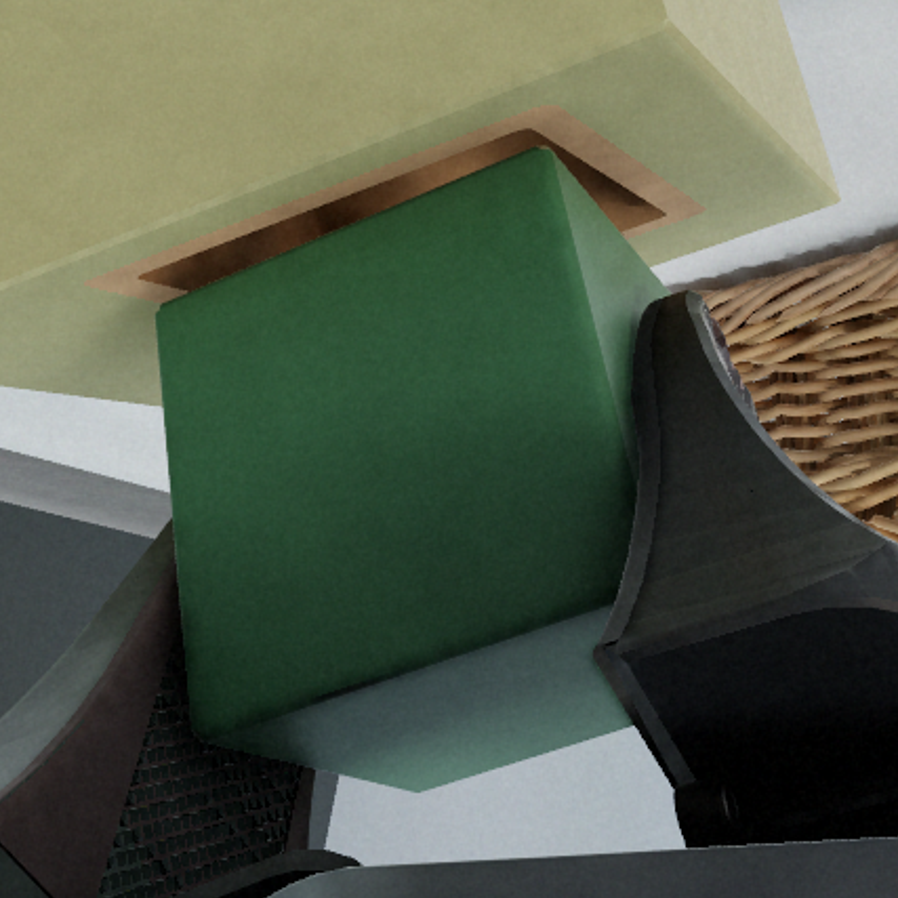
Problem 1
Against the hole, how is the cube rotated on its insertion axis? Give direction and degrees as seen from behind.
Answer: Clockwise 3°
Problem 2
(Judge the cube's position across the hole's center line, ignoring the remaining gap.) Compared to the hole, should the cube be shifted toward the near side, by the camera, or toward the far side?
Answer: Toward the far side, 2 mm.
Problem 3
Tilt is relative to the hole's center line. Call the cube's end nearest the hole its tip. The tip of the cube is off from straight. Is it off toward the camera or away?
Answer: away
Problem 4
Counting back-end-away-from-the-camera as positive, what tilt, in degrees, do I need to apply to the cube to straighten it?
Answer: 14 degrees
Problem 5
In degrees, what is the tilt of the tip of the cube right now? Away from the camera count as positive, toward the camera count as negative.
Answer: +14°
